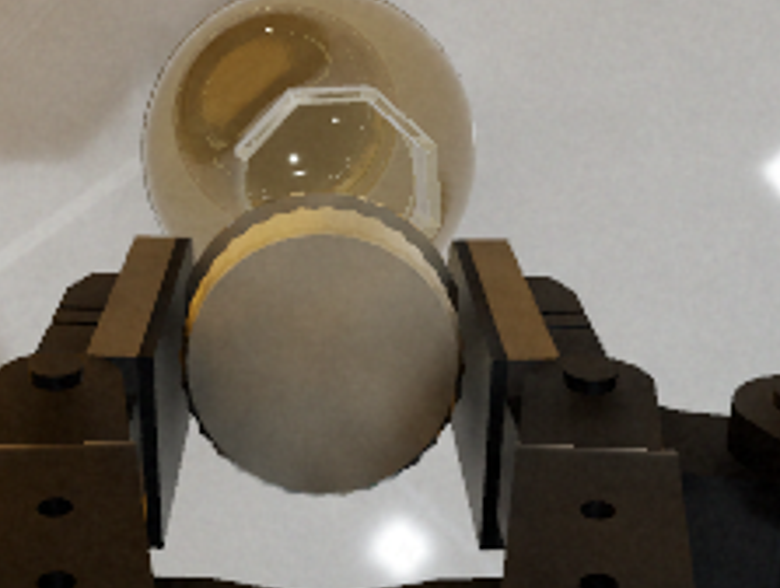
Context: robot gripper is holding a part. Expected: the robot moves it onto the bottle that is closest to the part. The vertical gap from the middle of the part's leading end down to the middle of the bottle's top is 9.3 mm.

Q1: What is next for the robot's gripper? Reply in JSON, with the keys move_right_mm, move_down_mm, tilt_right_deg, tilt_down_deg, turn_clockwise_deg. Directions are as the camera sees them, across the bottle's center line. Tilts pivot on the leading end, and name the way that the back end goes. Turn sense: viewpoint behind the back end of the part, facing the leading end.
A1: {"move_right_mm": 2.9, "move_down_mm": -15.4, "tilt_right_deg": 3, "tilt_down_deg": 0, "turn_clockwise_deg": 0}
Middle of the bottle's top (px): [339, 191]
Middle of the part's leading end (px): [321, 332]
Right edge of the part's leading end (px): [463, 330]
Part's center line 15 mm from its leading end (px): [322, 364]
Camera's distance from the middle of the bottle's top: 15.9 cm
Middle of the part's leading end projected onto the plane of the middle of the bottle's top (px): [316, 315]
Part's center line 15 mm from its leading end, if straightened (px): [330, 363]
